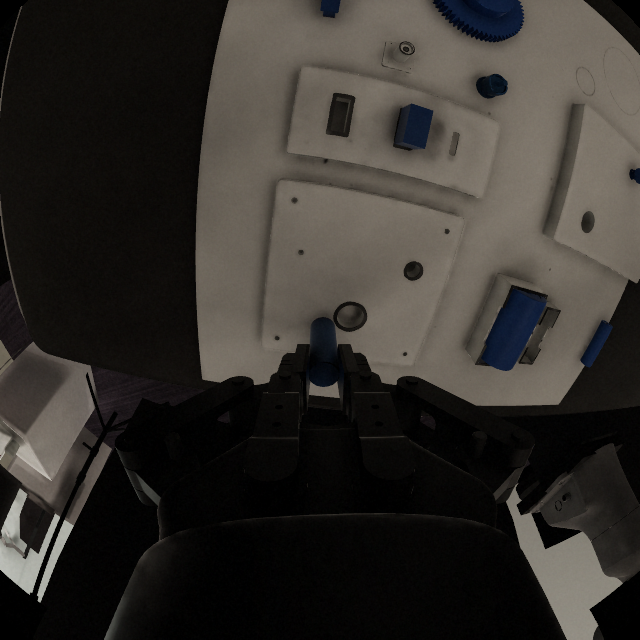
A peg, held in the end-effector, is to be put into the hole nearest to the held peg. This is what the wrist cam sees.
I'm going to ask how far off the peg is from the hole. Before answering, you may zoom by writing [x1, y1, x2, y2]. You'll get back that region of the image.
[270, 260, 410, 400]
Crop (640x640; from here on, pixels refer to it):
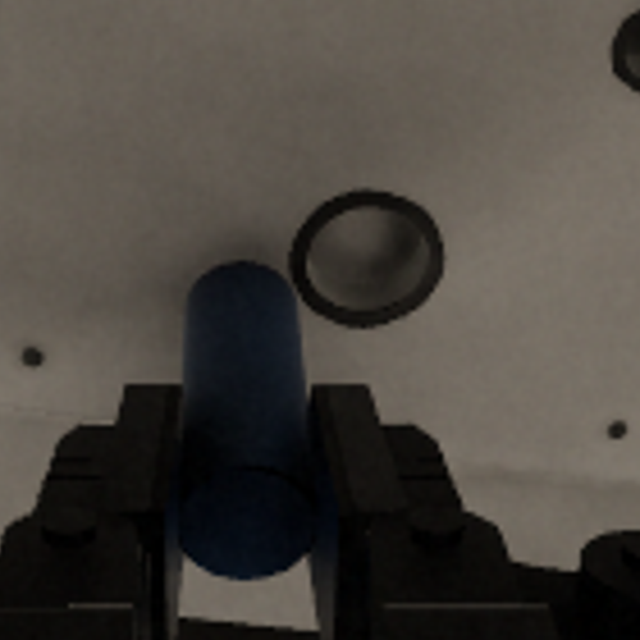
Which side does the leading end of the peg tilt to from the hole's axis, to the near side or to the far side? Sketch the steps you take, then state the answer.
If it were straight, the peg would be seen about 32° from end-on
It's seen about 28° from end-on
Its tail end leans 32 - 28 = 4° to the near side, so its leading end points to the far side
Answer: far side
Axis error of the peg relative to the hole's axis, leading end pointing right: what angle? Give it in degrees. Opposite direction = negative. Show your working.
Leading end at (241, 310)
30 mm back along its center line: (244, 427)
If it were straight, that would be at (246, 440)
The difference has a component of 0.4 px left
At about 8.19 px/mm, that's 0.4 / 8.19 = 0.0 mm
Its tail end leans asin(0.0 / 30) = 0° that way
Answer: 0
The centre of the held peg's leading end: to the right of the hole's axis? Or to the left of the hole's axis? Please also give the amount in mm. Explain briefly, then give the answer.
Leading end at (241, 310), hole at (367, 261)
Gap along the axis ≈ 1.3 mm
Pushed straight in, it lands at (241, 305)
Its miss has a component of 131.0 px left
Scale that way ≈ 7.12 px/mm
Offset = 131.0 / 7.12 = 18.4 mm
Answer: 18.4 mm left
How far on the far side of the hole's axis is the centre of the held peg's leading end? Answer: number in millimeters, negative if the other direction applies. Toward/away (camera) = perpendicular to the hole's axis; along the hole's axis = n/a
4.6
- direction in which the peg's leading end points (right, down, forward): [0.00, -0.45, 0.89]
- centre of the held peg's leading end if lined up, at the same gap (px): (368, 266)
